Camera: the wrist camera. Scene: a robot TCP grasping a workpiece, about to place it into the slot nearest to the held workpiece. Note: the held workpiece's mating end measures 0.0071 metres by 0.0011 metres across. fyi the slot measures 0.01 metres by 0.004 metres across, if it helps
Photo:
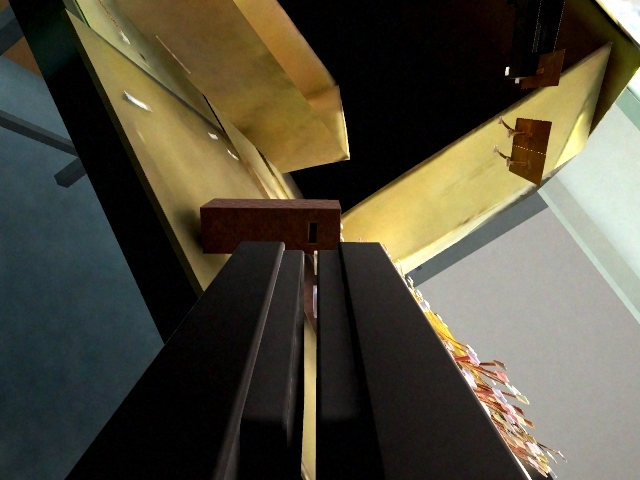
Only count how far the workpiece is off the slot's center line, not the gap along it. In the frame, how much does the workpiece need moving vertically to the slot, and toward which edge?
1.7 mm, toward the bottom edge

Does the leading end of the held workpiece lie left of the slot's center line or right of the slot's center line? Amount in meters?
right, 0.0020 m

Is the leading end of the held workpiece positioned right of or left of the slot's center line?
right

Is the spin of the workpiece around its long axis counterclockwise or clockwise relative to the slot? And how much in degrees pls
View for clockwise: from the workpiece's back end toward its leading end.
counterclockwise, 0.6 degrees

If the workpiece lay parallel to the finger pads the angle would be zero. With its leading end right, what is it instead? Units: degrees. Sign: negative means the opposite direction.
-0.8

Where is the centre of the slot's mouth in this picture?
(312, 232)

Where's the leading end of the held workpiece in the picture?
(315, 259)

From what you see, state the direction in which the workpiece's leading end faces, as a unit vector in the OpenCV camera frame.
[-0.02, -0.25, 0.97]

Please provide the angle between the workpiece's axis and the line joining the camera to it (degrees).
17.3 degrees

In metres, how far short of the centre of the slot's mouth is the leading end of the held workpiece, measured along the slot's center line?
Hard to tell when looking along the axis: about 0.0450 to 0.0650 m. A side view would help.

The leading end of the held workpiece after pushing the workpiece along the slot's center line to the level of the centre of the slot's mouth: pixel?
(316, 229)

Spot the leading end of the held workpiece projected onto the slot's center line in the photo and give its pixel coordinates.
(310, 264)
